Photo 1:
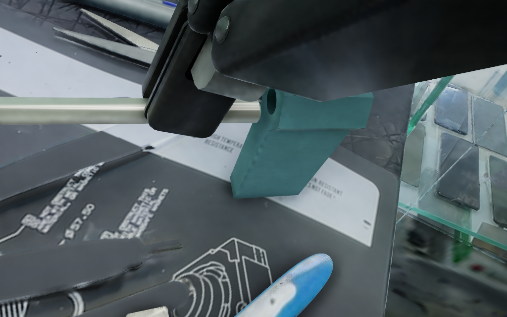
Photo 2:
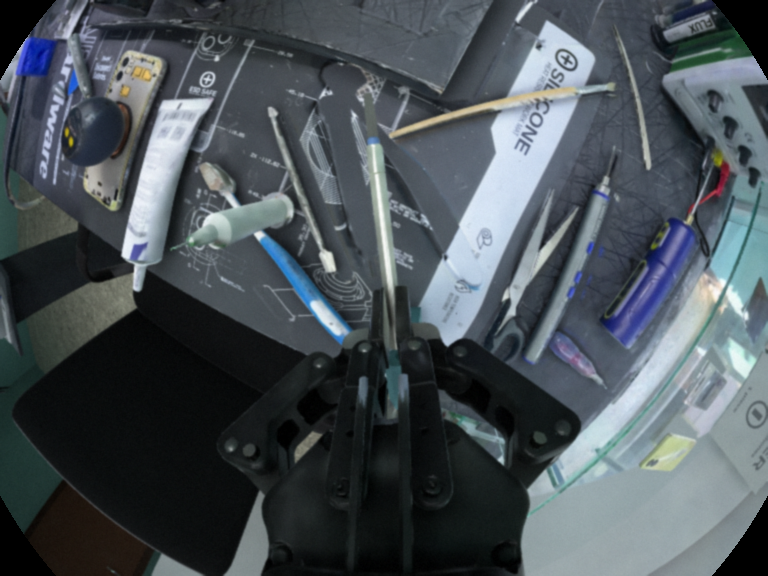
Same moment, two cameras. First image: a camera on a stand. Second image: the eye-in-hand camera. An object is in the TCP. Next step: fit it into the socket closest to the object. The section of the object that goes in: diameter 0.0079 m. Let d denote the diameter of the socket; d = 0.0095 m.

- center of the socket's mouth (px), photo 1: (271, 100)
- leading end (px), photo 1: (258, 111)
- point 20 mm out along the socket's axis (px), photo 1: (214, 99)
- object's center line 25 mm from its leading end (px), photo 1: (184, 111)
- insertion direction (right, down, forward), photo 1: [0.95, -0.03, 0.31]
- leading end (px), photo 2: (396, 347)
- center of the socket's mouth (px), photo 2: (403, 355)
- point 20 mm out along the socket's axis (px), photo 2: (400, 325)
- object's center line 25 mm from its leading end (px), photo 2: (392, 307)
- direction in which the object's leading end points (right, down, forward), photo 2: [0.11, 0.93, 0.34]
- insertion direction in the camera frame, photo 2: [0.11, 0.93, 0.35]
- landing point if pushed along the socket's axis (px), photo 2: (397, 354)
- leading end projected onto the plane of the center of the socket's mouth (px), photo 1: (272, 111)
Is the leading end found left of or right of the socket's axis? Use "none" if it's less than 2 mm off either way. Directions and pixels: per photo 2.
left
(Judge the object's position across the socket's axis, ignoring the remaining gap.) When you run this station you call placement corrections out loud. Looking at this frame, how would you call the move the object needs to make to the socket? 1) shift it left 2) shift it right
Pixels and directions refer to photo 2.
2
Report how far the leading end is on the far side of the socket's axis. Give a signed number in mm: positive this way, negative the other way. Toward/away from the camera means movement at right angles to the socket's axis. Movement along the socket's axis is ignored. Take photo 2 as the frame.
+1.9
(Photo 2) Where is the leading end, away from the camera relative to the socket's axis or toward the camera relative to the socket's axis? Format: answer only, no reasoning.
away
